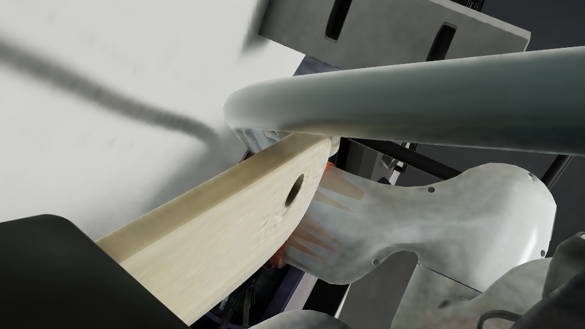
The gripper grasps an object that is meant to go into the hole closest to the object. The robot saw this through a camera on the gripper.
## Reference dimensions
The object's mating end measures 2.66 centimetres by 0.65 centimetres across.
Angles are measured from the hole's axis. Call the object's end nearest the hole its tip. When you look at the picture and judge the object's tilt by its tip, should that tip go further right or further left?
The tip should go further left.
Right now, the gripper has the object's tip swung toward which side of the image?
Right
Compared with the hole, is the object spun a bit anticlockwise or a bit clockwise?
clockwise
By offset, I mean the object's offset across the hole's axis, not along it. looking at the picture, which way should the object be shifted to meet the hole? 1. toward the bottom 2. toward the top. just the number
1
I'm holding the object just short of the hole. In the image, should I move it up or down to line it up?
down
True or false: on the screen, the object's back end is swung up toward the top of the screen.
True
